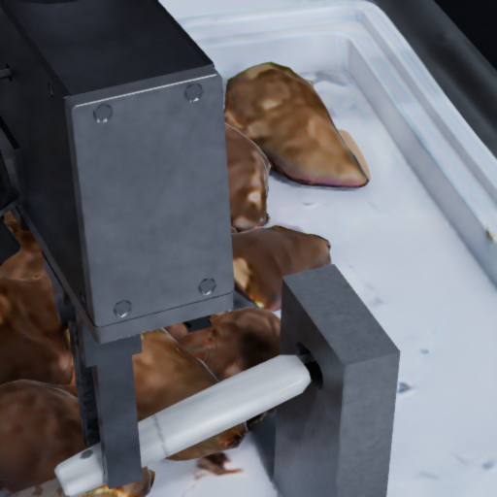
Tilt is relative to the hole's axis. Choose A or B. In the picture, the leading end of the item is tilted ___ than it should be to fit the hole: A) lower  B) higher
B
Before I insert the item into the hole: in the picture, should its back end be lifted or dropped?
Lifted
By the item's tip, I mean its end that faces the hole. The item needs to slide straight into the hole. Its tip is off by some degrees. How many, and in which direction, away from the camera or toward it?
11.3 degrees, toward the camera.
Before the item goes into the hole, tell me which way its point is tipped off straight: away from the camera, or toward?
Toward
